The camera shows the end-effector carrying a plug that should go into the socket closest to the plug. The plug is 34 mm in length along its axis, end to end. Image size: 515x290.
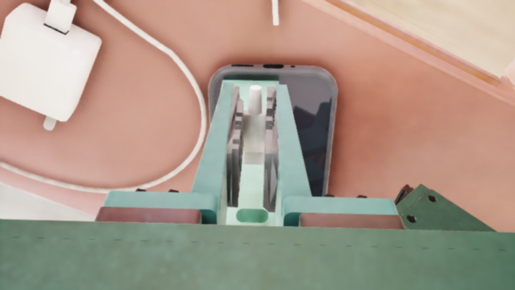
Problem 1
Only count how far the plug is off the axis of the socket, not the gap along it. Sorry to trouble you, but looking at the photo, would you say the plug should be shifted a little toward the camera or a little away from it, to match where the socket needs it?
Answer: toward
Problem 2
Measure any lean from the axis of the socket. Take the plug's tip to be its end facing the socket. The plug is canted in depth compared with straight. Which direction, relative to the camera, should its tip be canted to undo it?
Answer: Away from the camera
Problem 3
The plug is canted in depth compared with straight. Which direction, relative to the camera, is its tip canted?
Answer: Toward the camera
